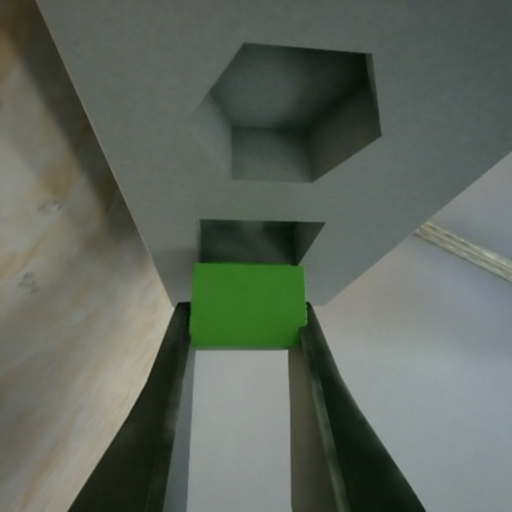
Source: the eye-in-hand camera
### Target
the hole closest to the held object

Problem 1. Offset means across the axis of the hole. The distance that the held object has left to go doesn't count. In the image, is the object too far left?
Yes

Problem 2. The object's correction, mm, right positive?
3.2 mm

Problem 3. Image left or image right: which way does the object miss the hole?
Image left

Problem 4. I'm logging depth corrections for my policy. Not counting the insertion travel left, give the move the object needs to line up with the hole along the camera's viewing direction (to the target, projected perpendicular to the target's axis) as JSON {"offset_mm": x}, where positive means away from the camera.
{"offset_mm": -12.8}

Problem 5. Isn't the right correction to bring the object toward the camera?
Yes

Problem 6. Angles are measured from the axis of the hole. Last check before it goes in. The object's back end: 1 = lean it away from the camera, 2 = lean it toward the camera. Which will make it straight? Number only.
2

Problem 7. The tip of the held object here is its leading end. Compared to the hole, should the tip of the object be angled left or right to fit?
Left.

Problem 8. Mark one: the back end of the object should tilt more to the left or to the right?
right

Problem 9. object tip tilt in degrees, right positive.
2
